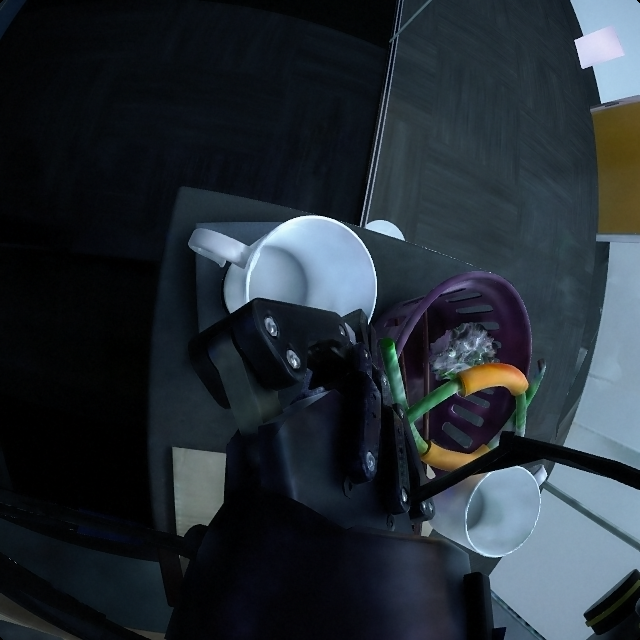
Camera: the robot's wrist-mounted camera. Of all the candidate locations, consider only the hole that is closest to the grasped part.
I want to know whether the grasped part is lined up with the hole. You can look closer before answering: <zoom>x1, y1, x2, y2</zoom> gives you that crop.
<zoom>180, 220, 340, 380</zoom>
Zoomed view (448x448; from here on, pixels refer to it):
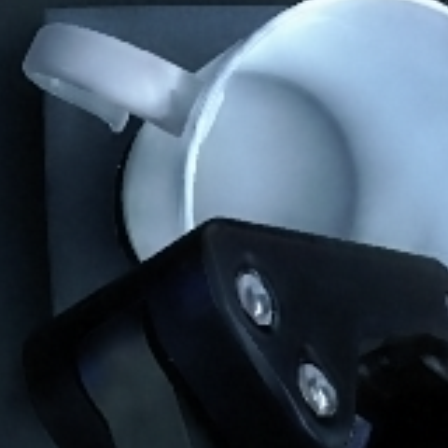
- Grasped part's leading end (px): (240, 193)
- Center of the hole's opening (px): (233, 203)
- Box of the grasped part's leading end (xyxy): [121, 71, 349, 314]
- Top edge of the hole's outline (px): (232, 79)
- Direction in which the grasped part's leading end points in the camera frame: [-0.48, -0.10, 0.87]
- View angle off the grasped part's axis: 19°
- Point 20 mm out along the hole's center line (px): (242, 209)

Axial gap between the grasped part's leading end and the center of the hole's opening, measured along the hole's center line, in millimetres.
Hard to tell when looking along the axis: about 0 to 25 mm. A side view would help.
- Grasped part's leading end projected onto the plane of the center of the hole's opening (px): (236, 190)
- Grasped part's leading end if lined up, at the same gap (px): (238, 206)

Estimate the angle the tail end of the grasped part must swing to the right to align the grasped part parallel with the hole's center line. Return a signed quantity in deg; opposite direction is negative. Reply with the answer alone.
-12

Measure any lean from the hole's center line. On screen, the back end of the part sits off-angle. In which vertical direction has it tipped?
Up

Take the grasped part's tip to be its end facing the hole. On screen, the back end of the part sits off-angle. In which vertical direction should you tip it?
Down

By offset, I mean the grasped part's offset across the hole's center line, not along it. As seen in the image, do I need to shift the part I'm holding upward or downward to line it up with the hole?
downward
